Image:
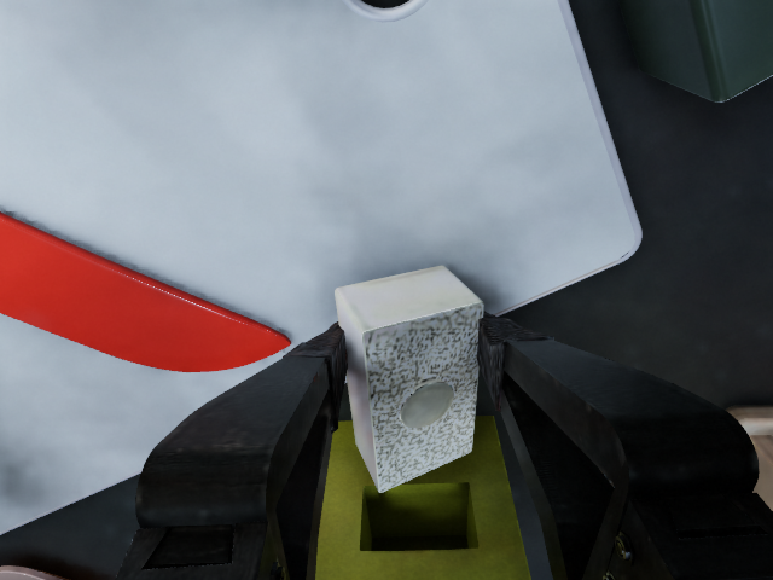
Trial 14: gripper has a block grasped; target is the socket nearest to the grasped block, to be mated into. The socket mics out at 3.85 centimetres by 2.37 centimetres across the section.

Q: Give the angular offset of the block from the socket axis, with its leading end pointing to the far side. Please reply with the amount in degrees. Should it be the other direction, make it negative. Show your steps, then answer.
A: If it were straight, the block would be seen about 37° from end-on
It's seen about 36° from end-on
Its tail end leans 37 - 36 = 1° to the near side, so its leading end points to the far side
Final answer: 1
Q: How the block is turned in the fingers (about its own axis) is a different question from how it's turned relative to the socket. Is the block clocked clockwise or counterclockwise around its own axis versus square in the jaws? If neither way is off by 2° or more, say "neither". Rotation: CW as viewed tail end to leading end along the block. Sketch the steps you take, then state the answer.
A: Across its leading end, its midline runs from [366, 468] to [456, 429]
Square in the fingers, that would run from [363, 451] to [463, 444]
So it's rolled about 22° counterclockwise
Final answer: counterclockwise
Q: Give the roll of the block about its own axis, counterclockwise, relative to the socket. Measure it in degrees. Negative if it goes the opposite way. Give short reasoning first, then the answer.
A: Across its leading end, its midline runs from [366, 468] to [456, 429]
Matched to the socket, that would run from [363, 450] to [463, 446]
So it's rolled about 25° counterclockwise
Final answer: 25
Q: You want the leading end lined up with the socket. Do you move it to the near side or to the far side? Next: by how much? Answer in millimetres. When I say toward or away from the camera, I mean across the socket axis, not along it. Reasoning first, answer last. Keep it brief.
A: Leading end at [413, 448], socket at [417, 515]
Gap along the axis ≈ 10.3 mm
Pushed straight in, it lands at [414, 465]
Its miss has a component of 49.4 px to the far side
Scale that way ≈ 2.53 px/mm
Offset = 49.4 / 2.53 = 19.5 mm
Final answer: 19.5 mm to the near side
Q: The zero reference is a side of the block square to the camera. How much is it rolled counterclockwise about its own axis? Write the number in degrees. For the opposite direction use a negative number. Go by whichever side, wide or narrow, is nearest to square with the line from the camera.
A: 24
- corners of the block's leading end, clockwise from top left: [355, 444], [442, 408], [472, 452], [379, 494]
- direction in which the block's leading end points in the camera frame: [0.07, 0.81, 0.58]
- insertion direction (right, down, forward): [0.07, 0.83, 0.55]
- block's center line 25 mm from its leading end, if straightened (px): [410, 400]
